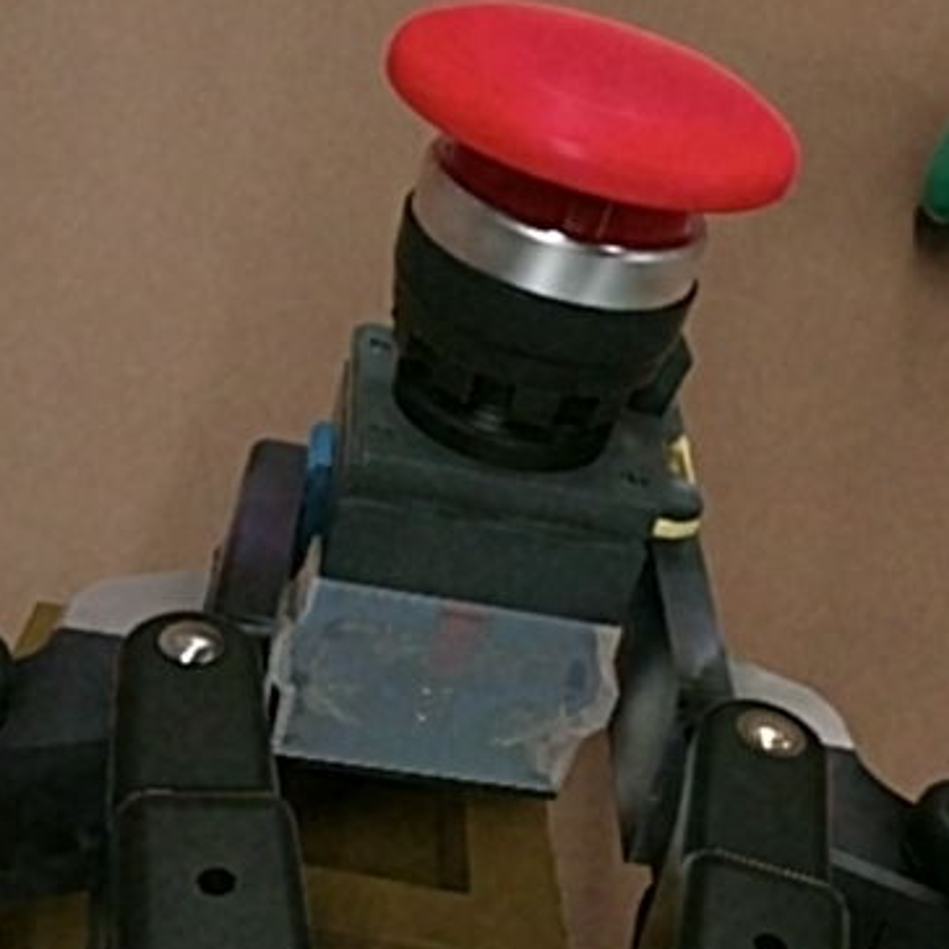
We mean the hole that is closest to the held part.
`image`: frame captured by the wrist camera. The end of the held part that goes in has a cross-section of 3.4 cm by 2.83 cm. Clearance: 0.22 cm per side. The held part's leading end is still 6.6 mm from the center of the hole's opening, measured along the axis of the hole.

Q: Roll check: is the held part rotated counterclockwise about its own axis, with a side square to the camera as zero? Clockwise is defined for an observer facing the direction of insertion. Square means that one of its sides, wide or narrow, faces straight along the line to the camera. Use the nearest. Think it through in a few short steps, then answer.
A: Across its leading end, its midline runs from [274, 682] to [541, 722]
Square to the camera, that would run from [279, 663] to [540, 741]
So it's rolled about 12° counterclockwise
Answer: yes
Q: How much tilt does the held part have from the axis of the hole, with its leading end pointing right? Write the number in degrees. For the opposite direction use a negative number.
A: 1
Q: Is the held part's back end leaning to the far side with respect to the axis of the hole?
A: no
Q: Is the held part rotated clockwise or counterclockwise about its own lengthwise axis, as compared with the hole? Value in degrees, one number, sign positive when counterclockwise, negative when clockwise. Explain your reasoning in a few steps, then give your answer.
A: Across its leading end, its midline runs from [274, 682] to [541, 722]
Matched to the hole, that would run from [275, 678] to [541, 726]
So it's rolled about 3° counterclockwise
Answer: 3
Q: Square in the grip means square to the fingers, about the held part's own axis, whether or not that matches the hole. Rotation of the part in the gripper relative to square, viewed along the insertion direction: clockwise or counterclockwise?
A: Counterclockwise
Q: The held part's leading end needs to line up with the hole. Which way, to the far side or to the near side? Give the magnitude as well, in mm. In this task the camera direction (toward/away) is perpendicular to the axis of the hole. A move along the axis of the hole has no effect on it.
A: 9.3 mm to the near side
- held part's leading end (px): [410, 702]
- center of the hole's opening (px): [301, 768]
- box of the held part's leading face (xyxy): [265, 606, 552, 809]
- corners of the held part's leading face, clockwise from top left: [282, 606], [531, 646], [552, 809], [265, 771]
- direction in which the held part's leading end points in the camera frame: [-0.28, 0.83, 0.49]
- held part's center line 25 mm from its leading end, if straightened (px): [470, 516]
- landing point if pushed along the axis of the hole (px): [395, 748]
